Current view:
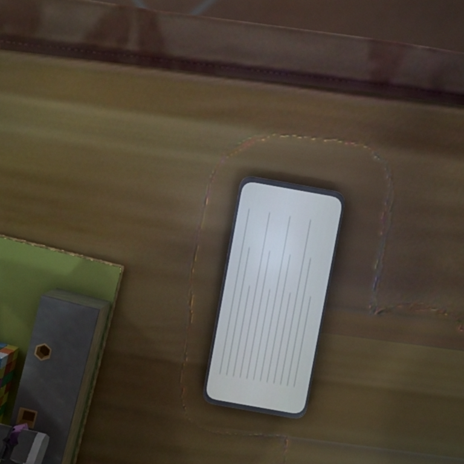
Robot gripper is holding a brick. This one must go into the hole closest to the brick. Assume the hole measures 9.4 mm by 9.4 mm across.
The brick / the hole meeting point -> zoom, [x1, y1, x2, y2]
[0, 364, 100, 464]
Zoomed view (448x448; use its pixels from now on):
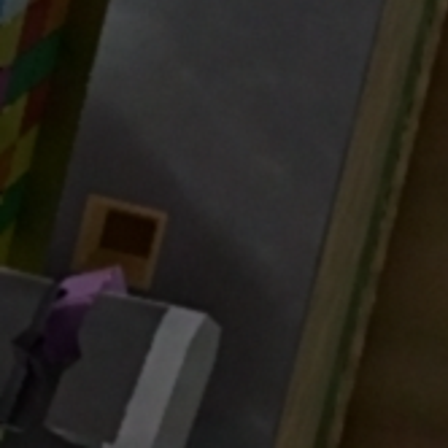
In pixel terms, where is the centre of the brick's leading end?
[100, 297]
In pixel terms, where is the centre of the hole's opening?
[118, 242]
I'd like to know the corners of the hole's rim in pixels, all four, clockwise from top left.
[94, 202], [158, 218], [142, 281], [79, 265]
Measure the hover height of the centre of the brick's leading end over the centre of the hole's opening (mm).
13.7 mm
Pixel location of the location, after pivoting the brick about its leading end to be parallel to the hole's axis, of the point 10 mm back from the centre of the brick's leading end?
[70, 328]
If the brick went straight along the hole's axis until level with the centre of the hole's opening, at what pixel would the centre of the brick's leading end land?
[137, 258]
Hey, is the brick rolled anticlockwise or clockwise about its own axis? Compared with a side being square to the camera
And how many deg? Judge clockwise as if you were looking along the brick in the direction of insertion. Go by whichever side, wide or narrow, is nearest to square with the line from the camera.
Clockwise, 33.9°
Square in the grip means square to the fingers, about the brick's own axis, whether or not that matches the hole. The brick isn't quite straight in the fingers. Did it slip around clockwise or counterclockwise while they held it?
It slipped around counterclockwise, 27.5 degrees.
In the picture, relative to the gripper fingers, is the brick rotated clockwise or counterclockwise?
It's rotated counterclockwise.
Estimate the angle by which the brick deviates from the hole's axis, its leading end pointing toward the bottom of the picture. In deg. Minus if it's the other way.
-0.7
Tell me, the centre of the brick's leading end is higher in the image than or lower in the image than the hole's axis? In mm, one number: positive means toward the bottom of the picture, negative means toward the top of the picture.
2.5
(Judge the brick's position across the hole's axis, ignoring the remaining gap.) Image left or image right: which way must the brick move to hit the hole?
Image left
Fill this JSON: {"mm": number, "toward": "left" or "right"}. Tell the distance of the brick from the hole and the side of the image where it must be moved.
{"mm": 2.7, "toward": "left"}
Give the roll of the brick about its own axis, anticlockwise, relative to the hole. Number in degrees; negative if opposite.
28.5
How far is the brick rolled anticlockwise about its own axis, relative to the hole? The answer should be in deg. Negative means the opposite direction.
28.5
